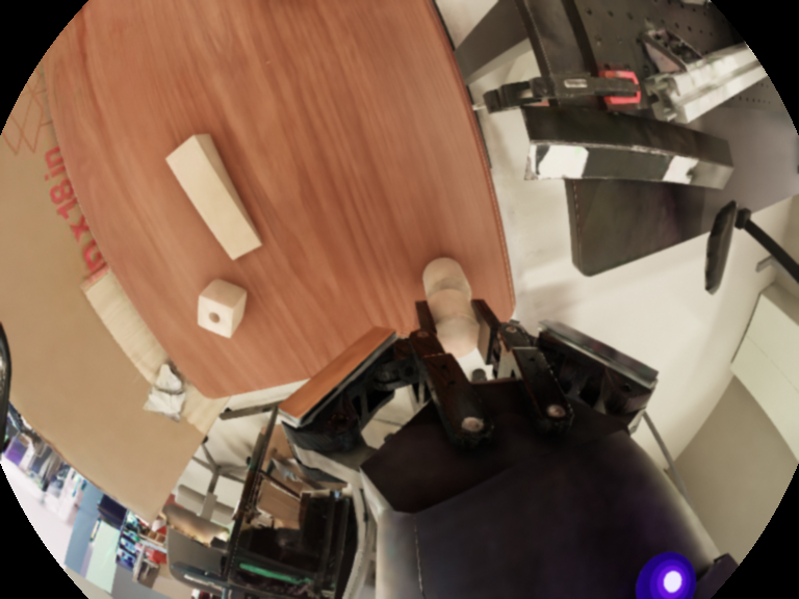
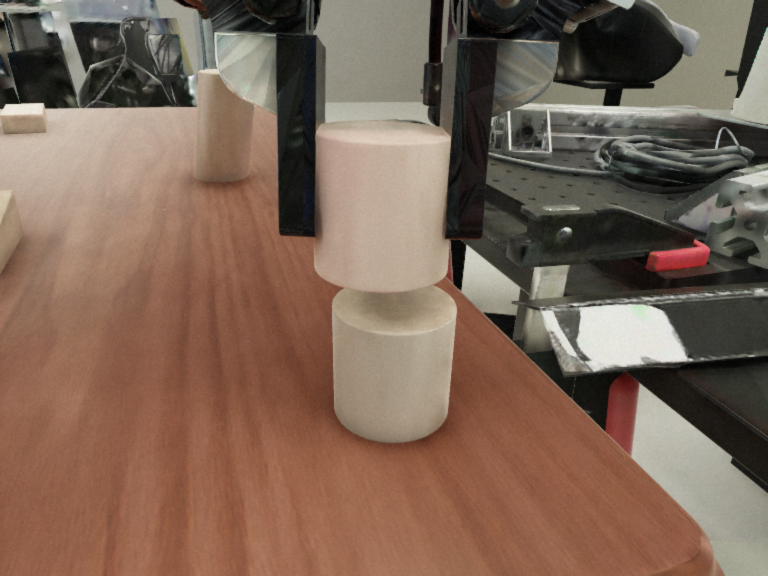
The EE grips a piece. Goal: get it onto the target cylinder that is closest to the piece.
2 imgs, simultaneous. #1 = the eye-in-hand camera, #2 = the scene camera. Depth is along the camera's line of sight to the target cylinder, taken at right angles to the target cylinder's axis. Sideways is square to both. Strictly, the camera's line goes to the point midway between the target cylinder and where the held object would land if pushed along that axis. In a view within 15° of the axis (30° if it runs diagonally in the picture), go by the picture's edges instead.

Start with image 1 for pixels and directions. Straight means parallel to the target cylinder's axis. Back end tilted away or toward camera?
toward

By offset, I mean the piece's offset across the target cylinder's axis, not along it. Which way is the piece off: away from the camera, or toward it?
away

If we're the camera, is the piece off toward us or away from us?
away from us

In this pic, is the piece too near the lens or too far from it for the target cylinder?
Too far

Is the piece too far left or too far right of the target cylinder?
left
